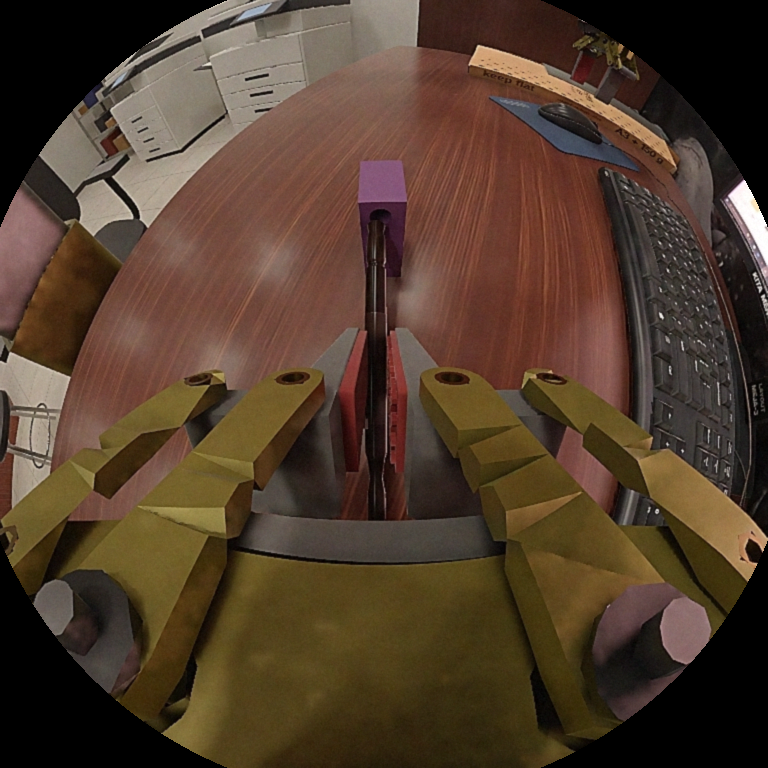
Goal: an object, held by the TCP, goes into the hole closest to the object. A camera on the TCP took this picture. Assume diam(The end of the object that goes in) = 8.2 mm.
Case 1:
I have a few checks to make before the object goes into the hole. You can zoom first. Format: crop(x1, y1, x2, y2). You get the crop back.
crop(320, 190, 420, 290)
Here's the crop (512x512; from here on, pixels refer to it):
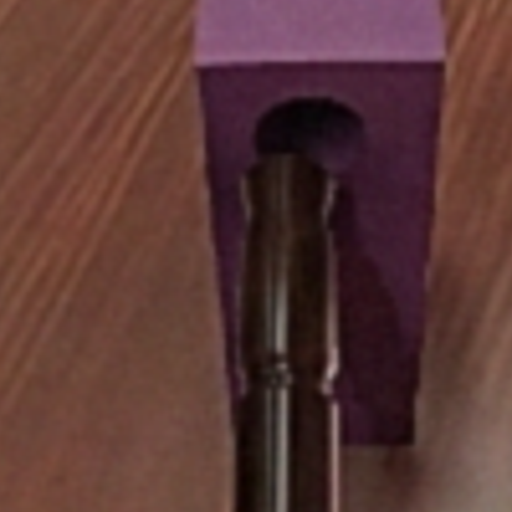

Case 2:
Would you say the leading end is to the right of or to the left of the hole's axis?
left

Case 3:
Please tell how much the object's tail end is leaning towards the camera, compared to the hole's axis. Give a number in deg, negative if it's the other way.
-13

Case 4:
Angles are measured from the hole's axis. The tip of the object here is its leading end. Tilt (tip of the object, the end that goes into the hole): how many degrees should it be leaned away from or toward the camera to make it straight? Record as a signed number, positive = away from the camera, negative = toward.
13°

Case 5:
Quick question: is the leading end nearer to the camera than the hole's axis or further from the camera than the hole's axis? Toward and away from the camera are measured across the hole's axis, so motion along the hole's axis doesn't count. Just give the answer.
further

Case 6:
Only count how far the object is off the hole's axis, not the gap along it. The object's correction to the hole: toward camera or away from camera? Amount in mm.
Toward camera, 3.0 mm.

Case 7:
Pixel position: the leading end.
(287, 173)

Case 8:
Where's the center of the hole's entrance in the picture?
(310, 138)

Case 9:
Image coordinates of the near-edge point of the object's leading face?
(286, 148)

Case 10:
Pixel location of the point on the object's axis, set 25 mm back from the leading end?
(285, 420)

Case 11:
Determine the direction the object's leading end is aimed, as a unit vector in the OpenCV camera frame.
[0.00, -1.00, 0.02]

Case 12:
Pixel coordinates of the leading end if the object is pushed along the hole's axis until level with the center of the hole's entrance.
(287, 162)

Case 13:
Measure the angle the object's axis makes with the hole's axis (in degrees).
13°
